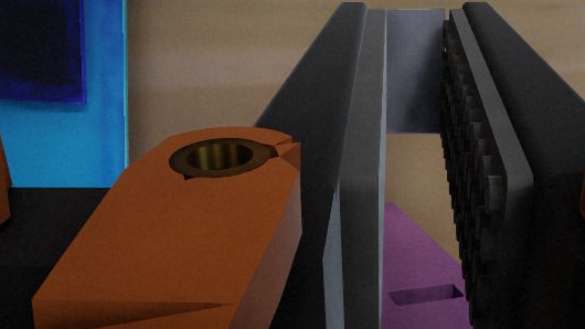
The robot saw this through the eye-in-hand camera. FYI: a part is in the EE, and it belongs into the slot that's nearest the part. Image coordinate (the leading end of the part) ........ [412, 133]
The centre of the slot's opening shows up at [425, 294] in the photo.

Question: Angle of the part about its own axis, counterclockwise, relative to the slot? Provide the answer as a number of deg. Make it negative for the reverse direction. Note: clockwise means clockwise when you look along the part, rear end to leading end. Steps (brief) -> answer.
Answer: Across its leading end, its midline runs from [383, 133] to [442, 133]
Matched to the slot, that would run from [384, 133] to [440, 133]
So it's rolled about 26° clockwise
So: -26
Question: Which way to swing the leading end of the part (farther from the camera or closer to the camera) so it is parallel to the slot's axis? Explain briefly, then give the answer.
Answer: If it were straight, the part would be seen about 79° from end-on
It's seen about 90° from end-on
Its rear end leans 90 - 79 = 11° farther from the camera, so its leading end points closer to the camera
So: farther
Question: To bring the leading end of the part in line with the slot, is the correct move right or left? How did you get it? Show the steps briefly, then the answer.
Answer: Leading end at [412, 133], slot at [425, 294]
Gap along the axis ≈ 30.3 mm
Pushed straight in, it lands at [413, 297]
Its miss has a component of 12.5 px left
Scale that way ≈ 5.42 px/mm
Offset = 12.5 / 5.42 = 2.3 mm
So: right
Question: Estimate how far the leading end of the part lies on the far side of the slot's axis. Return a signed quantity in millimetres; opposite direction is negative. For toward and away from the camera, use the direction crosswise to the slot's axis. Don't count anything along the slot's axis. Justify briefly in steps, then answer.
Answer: Leading end at [412, 133], slot at [425, 294]
Gap along the axis ≈ 30.3 mm
Pushed straight in, it lands at [413, 297]
Its miss has a component of 3.4 px closer to the camera
Scale that way ≈ 2.26 px/mm
Offset = 3.4 / 2.26 = 1.5 mm
So: -1.5
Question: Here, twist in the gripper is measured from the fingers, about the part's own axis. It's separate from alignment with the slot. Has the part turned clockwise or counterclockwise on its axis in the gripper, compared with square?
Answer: clockwise
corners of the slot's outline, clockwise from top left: [386, 292], [452, 283], [465, 296], [396, 306]
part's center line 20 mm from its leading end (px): [414, 10]
